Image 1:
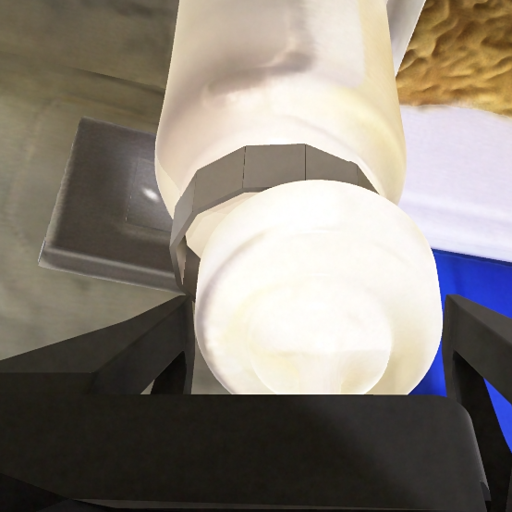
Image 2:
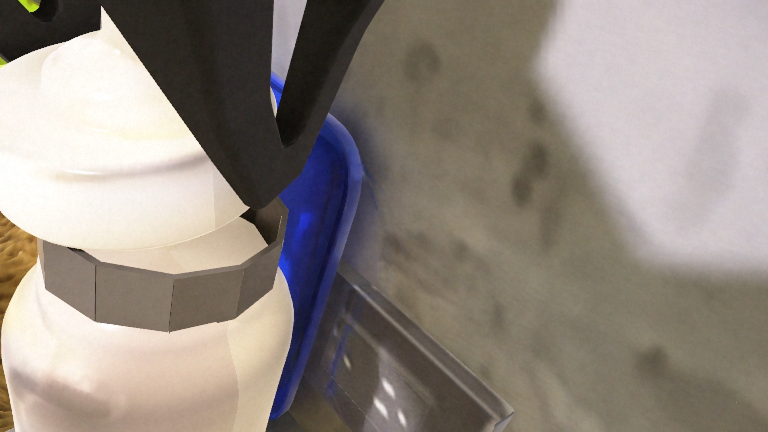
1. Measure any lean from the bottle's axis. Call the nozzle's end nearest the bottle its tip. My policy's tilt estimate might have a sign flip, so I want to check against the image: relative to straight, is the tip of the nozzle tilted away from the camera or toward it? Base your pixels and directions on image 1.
The tip is tilted away from the camera.
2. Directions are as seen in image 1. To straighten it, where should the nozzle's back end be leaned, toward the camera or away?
It should be leaned away from the camera.
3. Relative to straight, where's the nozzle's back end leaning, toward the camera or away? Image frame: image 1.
It's leaning toward the camera.
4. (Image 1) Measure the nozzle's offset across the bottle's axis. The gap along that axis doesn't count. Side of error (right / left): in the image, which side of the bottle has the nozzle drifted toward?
Right
